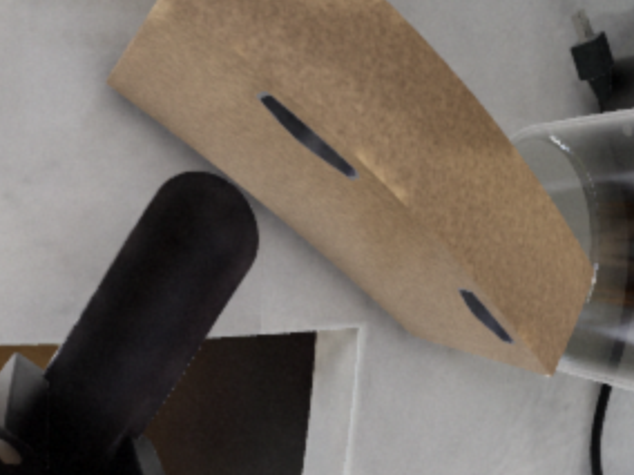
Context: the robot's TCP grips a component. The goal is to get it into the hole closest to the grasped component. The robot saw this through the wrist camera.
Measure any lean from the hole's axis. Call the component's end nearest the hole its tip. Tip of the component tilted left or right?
Left

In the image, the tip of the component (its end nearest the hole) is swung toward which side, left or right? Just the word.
left

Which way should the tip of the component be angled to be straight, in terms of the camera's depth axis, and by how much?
Toward the camera, 12°

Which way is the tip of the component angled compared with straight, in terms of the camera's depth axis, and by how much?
Away from the camera, 12°

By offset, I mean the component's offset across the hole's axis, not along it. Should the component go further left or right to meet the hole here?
right

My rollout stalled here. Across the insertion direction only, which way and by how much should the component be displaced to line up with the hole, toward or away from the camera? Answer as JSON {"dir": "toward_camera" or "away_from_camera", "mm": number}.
{"dir": "away_from_camera", "mm": 5.0}

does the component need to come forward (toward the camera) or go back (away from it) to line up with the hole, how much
back, 5.0 mm
